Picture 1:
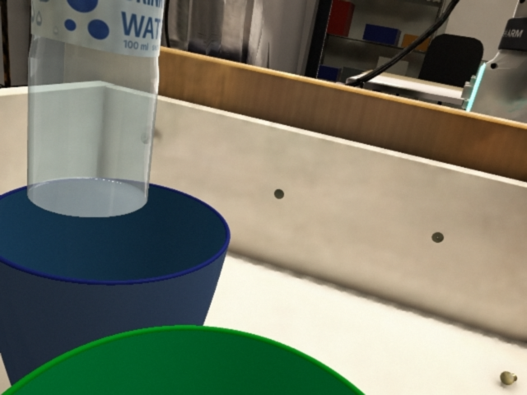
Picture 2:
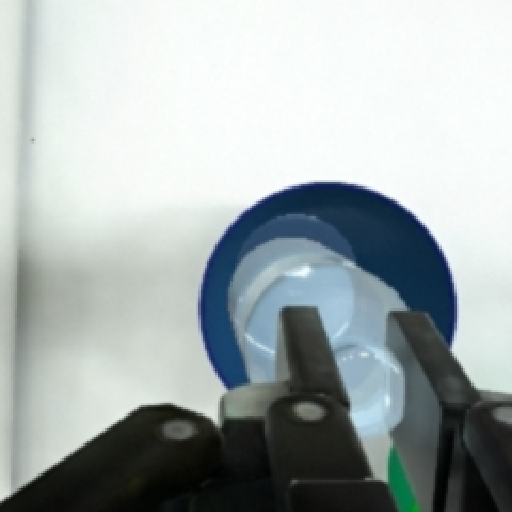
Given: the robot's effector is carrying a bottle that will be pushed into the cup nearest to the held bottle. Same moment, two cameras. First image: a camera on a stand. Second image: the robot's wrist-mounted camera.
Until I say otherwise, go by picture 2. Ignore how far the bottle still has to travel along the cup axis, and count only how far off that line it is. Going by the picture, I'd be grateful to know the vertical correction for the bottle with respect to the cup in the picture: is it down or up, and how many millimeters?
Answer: Down, 4 mm

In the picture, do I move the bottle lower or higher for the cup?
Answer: Move it lower in the picture.

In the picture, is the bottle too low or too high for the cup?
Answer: It's too high in the picture.

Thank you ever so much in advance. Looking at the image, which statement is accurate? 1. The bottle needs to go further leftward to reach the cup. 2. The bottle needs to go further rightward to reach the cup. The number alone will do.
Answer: 2

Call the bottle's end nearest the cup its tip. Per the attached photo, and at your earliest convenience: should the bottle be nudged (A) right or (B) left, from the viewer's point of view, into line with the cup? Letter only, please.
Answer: A

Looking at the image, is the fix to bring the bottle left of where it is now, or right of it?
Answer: The fix is to bring it right.
